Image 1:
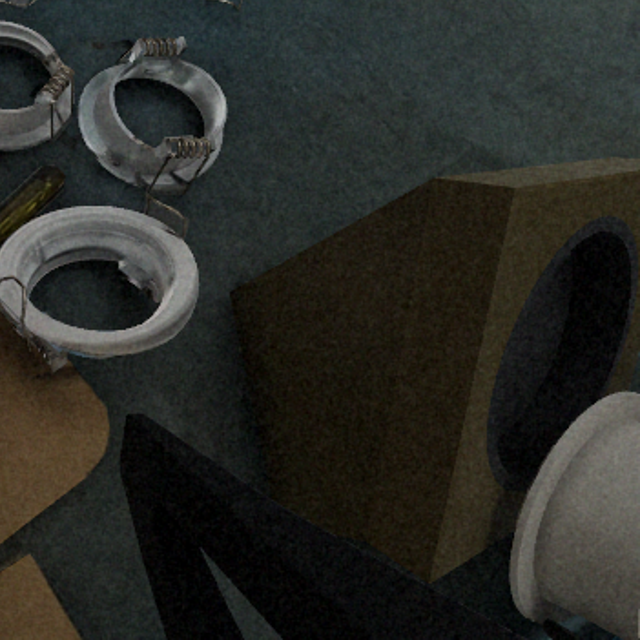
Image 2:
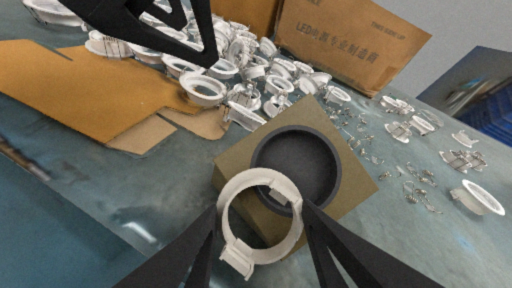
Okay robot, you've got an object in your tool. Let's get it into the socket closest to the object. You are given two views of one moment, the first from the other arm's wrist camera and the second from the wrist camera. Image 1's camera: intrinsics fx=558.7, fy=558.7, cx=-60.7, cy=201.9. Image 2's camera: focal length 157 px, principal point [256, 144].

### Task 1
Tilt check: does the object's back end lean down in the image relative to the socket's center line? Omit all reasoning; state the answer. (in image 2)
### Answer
No

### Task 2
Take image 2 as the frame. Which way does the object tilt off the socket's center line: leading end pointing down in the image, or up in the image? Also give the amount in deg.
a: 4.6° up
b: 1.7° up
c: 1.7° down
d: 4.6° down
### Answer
d

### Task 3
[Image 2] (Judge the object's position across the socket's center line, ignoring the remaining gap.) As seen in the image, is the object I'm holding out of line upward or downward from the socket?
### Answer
downward

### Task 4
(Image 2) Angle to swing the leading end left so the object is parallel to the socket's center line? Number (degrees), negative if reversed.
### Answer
+1.1

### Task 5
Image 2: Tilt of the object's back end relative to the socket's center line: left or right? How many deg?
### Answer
Left, 1.1°

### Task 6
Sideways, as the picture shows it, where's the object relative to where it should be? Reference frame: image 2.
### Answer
Too far left

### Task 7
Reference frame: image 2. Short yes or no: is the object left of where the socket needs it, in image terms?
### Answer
Yes
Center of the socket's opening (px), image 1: [567, 357]
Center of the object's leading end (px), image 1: [582, 506]
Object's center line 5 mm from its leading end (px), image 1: [611, 520]
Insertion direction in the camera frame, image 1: [-0.41, -0.19, 0.89]
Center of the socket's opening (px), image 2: [296, 170]
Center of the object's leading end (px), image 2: [260, 212]
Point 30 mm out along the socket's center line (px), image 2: [310, 177]
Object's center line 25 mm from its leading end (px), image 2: [261, 226]
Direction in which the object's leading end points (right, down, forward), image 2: [0.00, 0.13, 0.99]
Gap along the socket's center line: 7 mm
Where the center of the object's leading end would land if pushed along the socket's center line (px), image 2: [259, 209]
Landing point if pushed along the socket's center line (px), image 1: [546, 489]
